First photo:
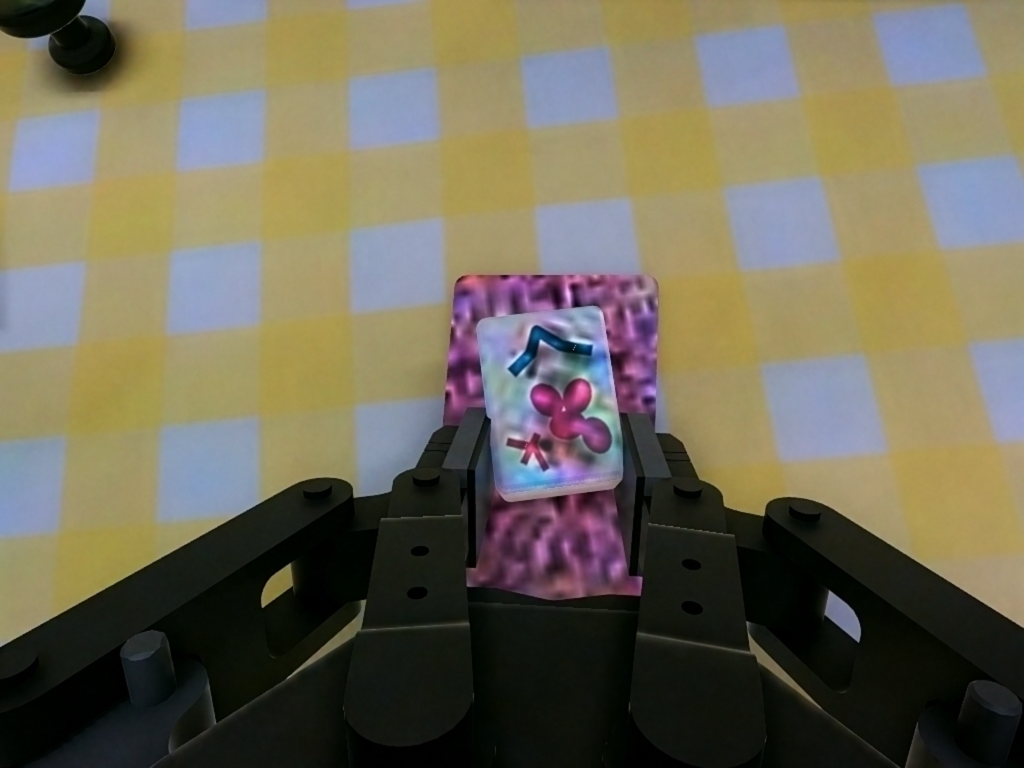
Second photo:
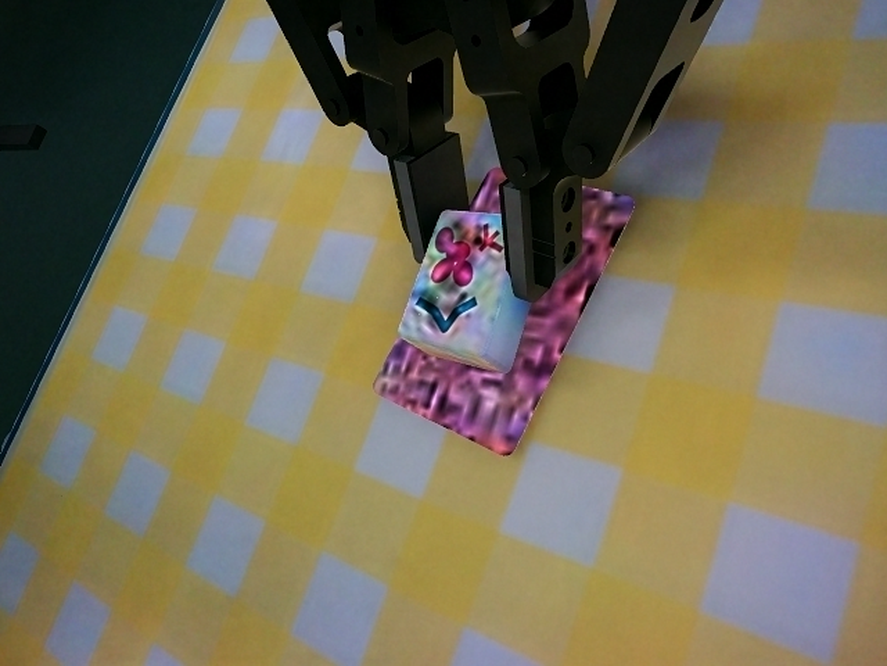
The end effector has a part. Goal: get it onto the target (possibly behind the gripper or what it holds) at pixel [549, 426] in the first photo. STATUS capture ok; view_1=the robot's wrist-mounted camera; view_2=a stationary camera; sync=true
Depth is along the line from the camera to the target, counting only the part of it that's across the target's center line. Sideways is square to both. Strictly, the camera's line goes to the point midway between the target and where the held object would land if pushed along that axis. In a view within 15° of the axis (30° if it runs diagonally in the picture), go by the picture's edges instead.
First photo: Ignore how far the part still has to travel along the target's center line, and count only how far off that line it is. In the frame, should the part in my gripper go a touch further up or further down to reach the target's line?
down
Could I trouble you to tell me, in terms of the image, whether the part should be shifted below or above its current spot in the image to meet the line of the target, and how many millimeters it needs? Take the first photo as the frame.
Below, 2 mm
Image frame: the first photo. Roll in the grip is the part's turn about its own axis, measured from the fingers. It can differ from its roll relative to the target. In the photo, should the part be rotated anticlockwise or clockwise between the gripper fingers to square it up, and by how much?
It should be rotated 9° clockwise between the fingers.
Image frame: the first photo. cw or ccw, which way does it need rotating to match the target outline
cw
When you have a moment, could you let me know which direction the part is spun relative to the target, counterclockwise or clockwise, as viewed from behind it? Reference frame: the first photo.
Counterclockwise
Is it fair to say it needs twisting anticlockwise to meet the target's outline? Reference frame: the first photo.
No
